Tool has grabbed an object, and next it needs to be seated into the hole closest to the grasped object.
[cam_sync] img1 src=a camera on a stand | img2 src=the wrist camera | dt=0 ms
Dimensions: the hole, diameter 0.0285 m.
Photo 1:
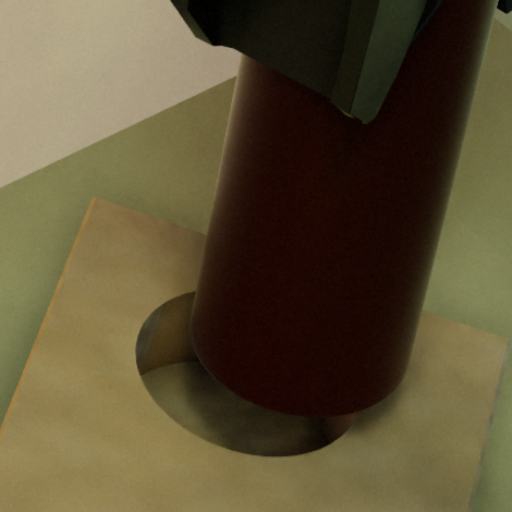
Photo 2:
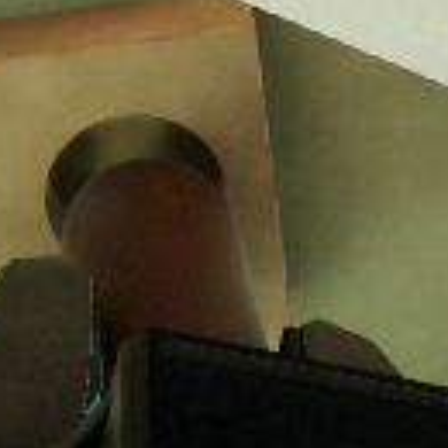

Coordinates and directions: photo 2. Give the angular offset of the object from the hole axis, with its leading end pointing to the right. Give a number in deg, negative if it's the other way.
-1
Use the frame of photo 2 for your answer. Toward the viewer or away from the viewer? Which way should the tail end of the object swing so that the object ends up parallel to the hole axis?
Away
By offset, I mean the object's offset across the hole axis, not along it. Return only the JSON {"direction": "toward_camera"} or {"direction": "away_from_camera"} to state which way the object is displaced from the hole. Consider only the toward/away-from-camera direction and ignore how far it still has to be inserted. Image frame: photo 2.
{"direction": "away_from_camera"}
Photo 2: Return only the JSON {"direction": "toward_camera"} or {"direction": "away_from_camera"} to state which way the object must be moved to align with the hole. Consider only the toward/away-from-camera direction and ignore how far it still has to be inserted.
{"direction": "toward_camera"}
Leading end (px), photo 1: (299, 344)
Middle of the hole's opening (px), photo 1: (249, 371)
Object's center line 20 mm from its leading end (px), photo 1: (326, 217)
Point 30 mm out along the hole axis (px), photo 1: (313, 193)
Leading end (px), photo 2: (149, 239)
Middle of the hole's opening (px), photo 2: (135, 198)
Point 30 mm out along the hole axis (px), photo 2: (137, 291)
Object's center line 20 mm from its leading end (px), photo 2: (154, 288)
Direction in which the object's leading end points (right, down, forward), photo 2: [-0.02, -0.30, 0.95]
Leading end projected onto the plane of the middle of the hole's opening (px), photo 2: (148, 223)
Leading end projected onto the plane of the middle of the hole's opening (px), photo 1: (287, 376)
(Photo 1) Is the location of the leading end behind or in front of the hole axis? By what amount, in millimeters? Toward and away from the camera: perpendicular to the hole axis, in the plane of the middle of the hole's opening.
Behind, 2 mm
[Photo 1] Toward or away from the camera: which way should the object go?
Toward the camera
